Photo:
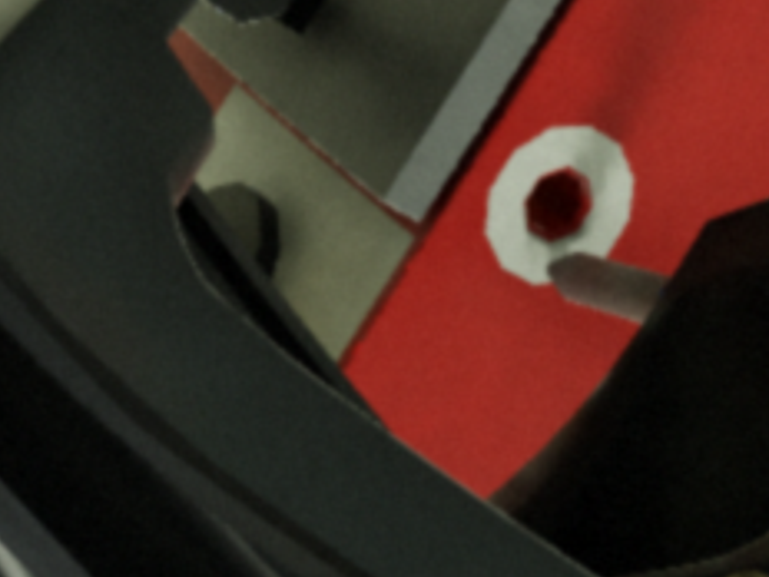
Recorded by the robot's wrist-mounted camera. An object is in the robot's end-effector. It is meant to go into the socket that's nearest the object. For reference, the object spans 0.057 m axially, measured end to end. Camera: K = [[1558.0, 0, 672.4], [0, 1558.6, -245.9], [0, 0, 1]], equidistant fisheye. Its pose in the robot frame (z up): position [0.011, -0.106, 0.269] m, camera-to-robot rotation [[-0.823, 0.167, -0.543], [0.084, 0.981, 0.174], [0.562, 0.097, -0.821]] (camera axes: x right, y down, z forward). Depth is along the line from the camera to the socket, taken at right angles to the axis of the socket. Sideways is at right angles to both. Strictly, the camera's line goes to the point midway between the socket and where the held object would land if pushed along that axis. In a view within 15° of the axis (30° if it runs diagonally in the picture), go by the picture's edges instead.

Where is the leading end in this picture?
[552, 269]
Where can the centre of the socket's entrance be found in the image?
[561, 205]
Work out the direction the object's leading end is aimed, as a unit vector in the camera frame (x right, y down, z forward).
[-0.63, 0.09, 0.78]
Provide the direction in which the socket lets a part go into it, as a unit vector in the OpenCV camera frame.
[-0.56, -0.10, 0.82]
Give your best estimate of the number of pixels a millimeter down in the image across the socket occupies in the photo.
8.3
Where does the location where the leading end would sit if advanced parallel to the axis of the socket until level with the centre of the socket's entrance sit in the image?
[548, 265]
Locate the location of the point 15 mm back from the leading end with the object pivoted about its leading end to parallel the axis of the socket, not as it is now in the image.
[619, 316]
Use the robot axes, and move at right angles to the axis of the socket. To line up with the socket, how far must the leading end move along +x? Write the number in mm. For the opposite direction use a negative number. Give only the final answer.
-2.8
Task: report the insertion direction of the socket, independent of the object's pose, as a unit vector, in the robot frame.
[0.00, 0.00, -1.00]
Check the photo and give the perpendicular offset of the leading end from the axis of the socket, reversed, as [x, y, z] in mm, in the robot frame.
[-2.8, -7.3, 0.0]
